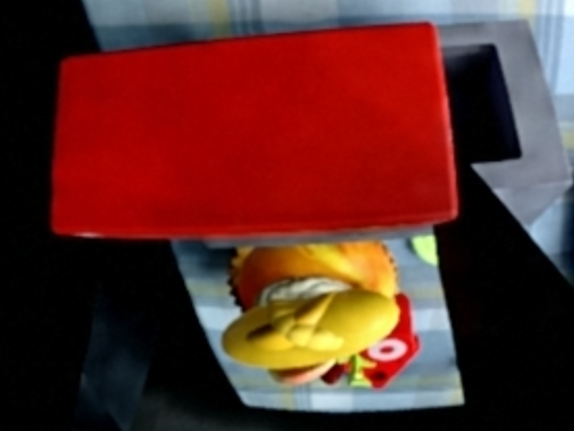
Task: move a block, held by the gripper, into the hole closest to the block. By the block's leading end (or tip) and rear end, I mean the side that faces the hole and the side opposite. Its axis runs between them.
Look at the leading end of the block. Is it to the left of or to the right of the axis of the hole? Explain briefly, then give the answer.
Leading end at (266, 162), hole at (387, 107)
Gap along the axis ≈ 23.8 mm
Pushed straight in, it lands at (284, 201)
Its miss has a component of 114.5 px to the left
Scale that way ≈ 4.15 px/mm
Offset = 114.5 / 4.15 = 27.6 mm
Final answer: left
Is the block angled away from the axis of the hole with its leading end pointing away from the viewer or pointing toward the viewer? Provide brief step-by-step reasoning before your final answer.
If it were straight, the block would be seen about 25° from end-on
It's seen about 12° from end-on
Its rear end leans 25 - 12 = 13° toward the viewer, so its leading end points away from the viewer
Final answer: away
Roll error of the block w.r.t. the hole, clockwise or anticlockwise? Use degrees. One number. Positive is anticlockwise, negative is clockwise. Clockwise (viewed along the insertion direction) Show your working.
Across its leading end, its midline runs from (124, 170) to (420, 152)
Matched to the hole, that would run from (124, 169) to (420, 152)
So it's rolled about 0°
Final answer: 0
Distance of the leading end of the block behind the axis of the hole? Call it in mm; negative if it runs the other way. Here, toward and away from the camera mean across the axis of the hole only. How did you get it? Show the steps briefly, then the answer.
Leading end at (266, 162), hole at (387, 107)
Gap along the axis ≈ 23.8 mm
Pushed straight in, it lands at (284, 201)
Its miss has a component of 79.8 px toward the viewer
Scale that way ≈ 3.82 px/mm
Offset = 79.8 / 3.82 = 20.9 mm
Final answer: -20.9
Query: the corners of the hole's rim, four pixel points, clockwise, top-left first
(260, 62), (495, 42), (523, 158), (259, 180)
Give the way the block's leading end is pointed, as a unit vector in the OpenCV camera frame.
[0.20, 0.26, 0.95]
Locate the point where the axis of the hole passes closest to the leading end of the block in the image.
(389, 53)
